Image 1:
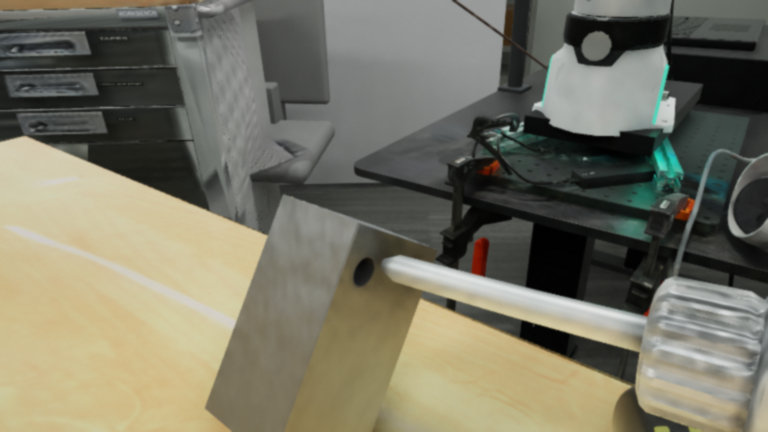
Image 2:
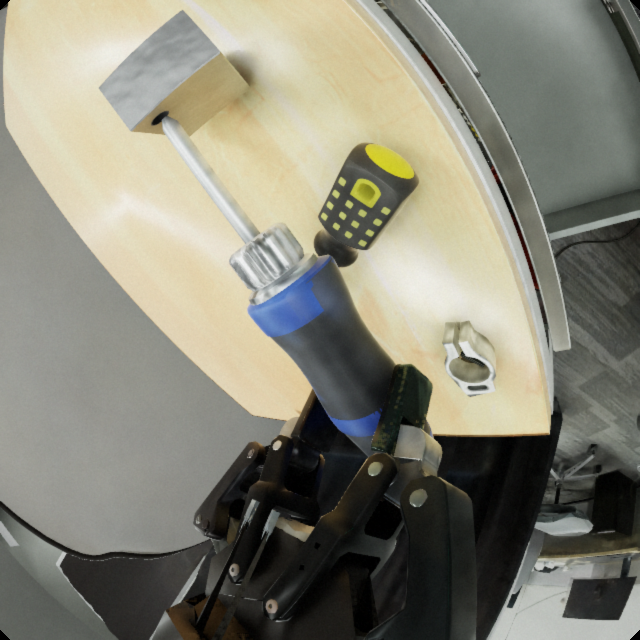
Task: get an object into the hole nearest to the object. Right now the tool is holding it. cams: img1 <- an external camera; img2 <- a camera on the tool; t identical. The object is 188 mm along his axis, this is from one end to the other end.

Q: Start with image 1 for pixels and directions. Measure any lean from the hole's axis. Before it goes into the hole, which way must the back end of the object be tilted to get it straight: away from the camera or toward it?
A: The back end must be tilted 2° away from the camera.
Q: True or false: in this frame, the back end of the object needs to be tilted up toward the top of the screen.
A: False
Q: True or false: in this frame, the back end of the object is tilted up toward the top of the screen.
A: True
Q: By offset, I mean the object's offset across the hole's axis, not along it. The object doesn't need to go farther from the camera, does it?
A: No, it doesn't.
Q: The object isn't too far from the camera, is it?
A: Yes, it is.
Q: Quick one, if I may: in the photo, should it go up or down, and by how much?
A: Down, 3 mm
